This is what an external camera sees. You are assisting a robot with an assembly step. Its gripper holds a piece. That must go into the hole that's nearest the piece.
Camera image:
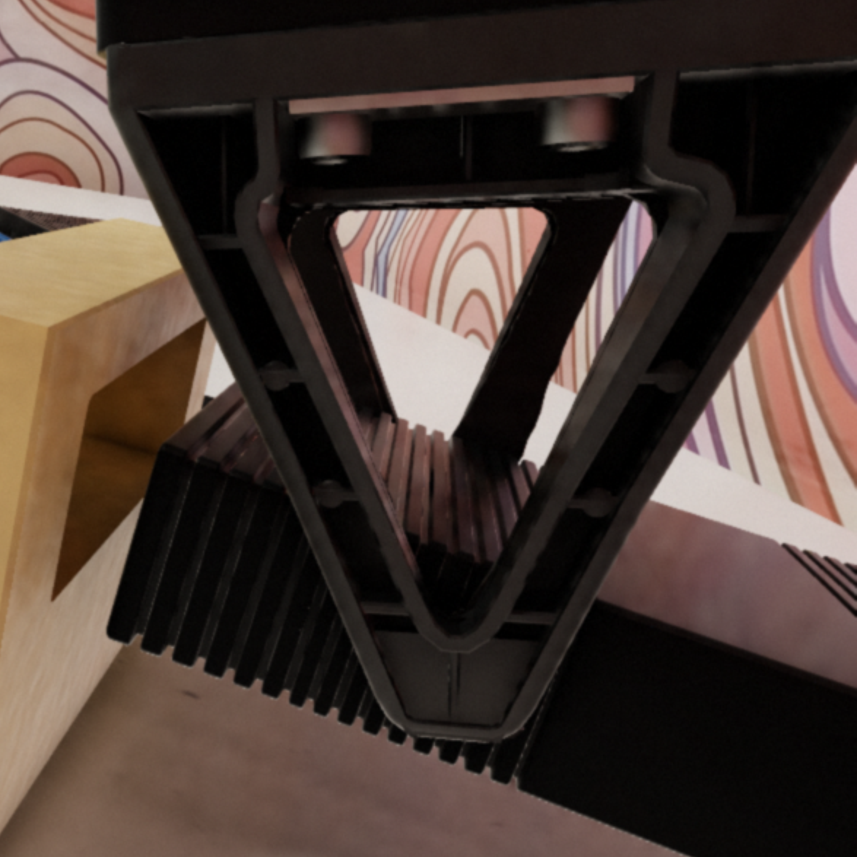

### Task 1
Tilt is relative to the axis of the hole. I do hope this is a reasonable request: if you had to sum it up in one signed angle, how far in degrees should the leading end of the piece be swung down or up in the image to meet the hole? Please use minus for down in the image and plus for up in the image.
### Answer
-3°

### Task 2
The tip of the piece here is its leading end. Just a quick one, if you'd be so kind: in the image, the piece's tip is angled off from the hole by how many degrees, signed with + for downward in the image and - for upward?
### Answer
-3°

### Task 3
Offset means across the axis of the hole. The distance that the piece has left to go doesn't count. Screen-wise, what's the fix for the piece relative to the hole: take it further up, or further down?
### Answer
Take it further up on the screen.

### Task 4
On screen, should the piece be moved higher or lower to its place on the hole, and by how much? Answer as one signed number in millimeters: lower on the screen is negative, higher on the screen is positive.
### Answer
+4 mm
